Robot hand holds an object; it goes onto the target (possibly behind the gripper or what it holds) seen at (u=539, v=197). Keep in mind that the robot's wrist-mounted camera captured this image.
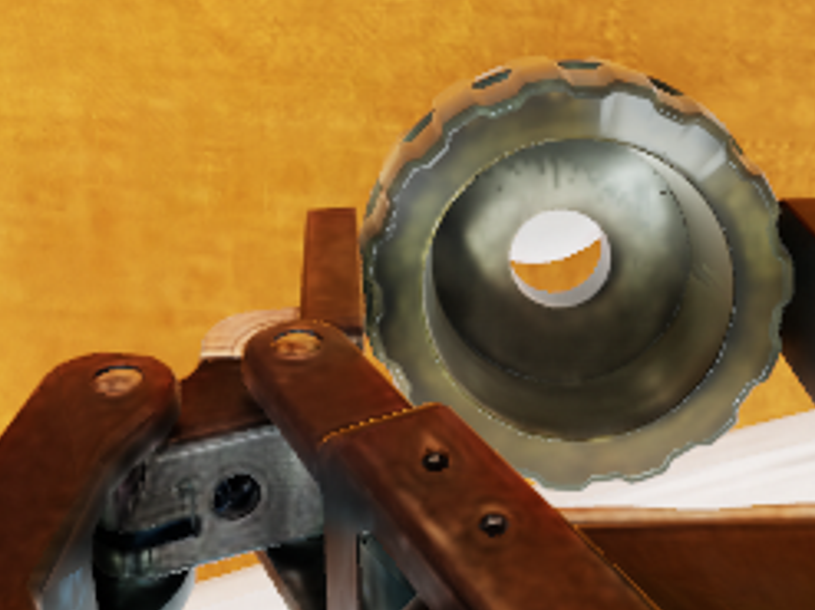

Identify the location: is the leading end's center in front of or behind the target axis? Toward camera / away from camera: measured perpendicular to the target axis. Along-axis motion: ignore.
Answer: Behind
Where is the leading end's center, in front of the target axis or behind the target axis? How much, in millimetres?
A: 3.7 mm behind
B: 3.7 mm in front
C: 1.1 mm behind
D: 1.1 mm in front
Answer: A
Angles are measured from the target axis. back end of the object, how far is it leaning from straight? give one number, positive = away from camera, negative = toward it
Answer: -10°
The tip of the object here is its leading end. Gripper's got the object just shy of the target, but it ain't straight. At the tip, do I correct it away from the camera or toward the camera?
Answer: Toward
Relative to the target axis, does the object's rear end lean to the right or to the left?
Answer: Right
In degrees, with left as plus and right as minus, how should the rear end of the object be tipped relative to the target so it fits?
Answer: +3°
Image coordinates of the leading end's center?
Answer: (553, 245)
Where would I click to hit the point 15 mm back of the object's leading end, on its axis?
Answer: (564, 267)
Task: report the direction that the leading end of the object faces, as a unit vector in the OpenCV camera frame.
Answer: [0.06, -0.14, 0.99]
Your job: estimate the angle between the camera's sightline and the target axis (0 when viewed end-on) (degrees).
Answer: 21
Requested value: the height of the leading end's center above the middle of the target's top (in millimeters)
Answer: 12.2
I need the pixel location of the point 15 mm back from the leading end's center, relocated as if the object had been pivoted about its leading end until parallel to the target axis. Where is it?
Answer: (563, 285)
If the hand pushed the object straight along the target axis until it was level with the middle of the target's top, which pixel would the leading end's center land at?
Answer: (545, 216)
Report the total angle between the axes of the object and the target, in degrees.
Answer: 11
